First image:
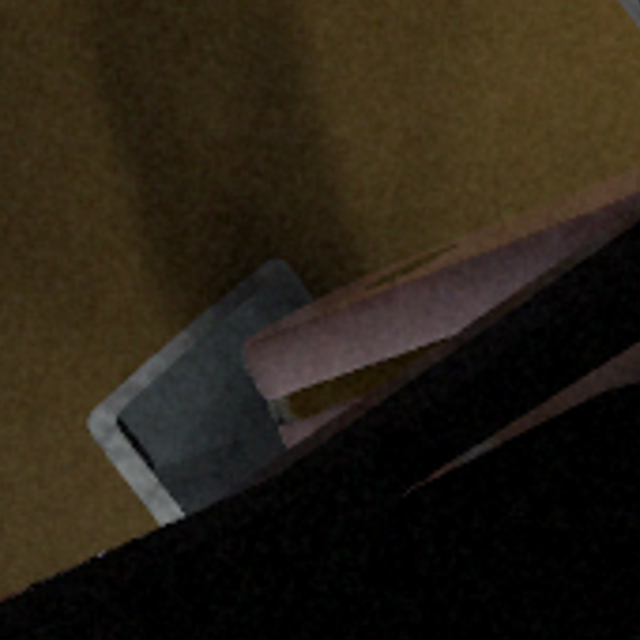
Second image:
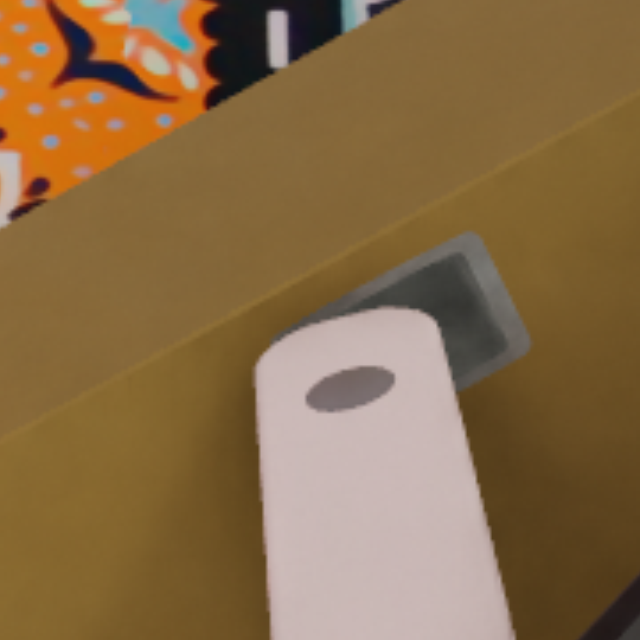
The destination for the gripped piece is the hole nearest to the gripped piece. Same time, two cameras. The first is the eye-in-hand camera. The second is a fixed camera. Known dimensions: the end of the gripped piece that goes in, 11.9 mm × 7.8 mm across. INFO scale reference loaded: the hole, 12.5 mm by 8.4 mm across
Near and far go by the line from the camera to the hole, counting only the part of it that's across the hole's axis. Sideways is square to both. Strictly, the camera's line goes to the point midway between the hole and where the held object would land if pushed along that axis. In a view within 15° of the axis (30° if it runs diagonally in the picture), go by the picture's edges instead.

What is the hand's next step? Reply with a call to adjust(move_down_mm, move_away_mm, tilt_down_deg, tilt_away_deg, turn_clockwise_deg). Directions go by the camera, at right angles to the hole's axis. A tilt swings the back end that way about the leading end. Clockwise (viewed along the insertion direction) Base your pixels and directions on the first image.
adjust(-0.1, -3.6, -1, -8, -12)
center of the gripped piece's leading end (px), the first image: (311, 382)
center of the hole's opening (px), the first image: (240, 408)
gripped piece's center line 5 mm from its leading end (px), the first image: (369, 361)
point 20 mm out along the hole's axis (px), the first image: (438, 333)
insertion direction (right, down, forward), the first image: [-0.58, 0.29, 0.76]
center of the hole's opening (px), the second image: (401, 344)
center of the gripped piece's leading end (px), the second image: (353, 365)
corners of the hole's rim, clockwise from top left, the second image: (289, 339), (460, 246), (512, 349), (344, 438)
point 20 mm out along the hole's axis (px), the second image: (478, 483)
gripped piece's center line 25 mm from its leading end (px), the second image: (382, 556)
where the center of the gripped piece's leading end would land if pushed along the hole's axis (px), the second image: (347, 354)
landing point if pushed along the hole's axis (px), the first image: (295, 388)
